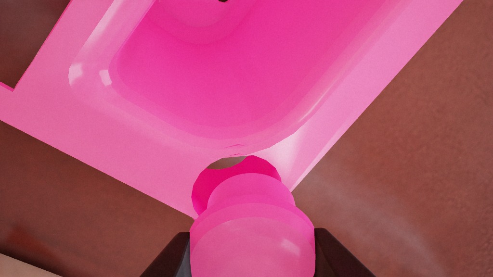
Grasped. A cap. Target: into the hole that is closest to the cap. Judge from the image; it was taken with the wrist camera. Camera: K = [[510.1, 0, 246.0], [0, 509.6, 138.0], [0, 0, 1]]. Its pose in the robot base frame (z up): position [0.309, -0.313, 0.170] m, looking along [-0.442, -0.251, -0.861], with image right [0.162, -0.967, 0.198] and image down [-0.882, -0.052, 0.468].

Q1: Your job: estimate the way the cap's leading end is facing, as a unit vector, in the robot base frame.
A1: [0.05, -0.18, -0.98]
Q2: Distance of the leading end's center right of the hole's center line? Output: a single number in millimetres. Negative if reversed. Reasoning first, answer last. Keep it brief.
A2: Leading end at [251, 209], hole at [237, 192]
Gap along the axis ≈ 7.8 mm
Pushed straight in, it lands at [245, 192]
Its miss has a component of 7.4 px right
Scale that way ≈ 3.82 px/mm
Offset = 7.4 / 3.82 = 1.9 mm
Answer: 1.9
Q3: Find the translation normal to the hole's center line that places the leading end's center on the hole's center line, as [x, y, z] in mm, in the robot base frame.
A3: [-0.2, 2.1, 0.0]
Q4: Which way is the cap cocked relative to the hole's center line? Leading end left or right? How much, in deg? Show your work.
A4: Leading end at [251, 209]
20 mm back along its center line: [252, 266]
If it were straight, that would be at [270, 264]
The difference has a component of 17.3 px left
At about 4.65 px/mm, that's 17.3 / 4.65 = 3.7 mm
Its back end leans asin(3.7 / 20) = 11° that way, so its leading end points right
Answer: Right, 11 degrees
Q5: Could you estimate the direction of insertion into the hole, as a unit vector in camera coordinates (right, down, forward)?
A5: [-0.20, -0.47, 0.86]
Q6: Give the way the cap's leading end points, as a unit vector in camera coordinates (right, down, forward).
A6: [-0.01, -0.49, 0.87]
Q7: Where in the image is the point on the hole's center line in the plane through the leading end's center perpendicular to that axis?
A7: [243, 210]
